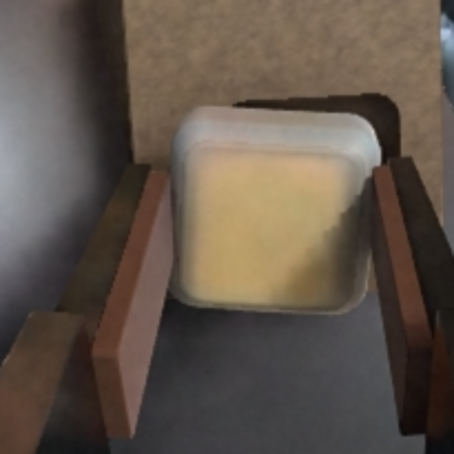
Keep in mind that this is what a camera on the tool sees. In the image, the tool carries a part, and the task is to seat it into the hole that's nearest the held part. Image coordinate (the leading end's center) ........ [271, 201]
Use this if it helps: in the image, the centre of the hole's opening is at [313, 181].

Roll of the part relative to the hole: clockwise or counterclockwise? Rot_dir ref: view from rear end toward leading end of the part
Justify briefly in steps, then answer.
Across its leading end, its midline runs from [174, 194] to [368, 206]
Matched to the hole, that would run from [175, 203] to [369, 196]
So it's rolled about 6° clockwise
Answer: clockwise
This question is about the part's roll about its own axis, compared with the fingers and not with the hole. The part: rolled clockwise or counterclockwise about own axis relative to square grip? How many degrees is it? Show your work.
Across its leading end, its midline runs from [174, 194] to [368, 206]
Square in the fingers, that would run from [175, 202] to [369, 197]
So it's rolled about 6° clockwise
Answer: clockwise, 6°
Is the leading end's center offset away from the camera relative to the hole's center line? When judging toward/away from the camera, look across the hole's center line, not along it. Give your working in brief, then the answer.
Leading end at [271, 201], hole at [313, 181]
Gap along the axis ≈ 22.5 mm
Pushed straight in, it lands at [274, 162]
Its miss has a component of 19.9 px toward the camera
Scale that way ≈ 4.68 px/mm
Offset = 19.9 / 4.68 = 4.3 mm
Answer: no
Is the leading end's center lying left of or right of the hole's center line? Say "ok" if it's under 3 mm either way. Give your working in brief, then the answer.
Leading end at [271, 201], hole at [313, 181]
Gap along the axis ≈ 22.5 mm
Pushed straight in, it lands at [274, 162]
Its miss has a component of 39.1 px left
Scale that way ≈ 5.02 px/mm
Offset = 39.1 / 5.02 = 7.8 mm
Answer: left
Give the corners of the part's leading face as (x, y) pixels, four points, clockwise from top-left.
[179, 101], [377, 113], [359, 292], [171, 279]
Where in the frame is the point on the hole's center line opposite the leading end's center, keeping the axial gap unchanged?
[317, 223]
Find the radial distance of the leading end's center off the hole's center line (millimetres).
8.9 mm
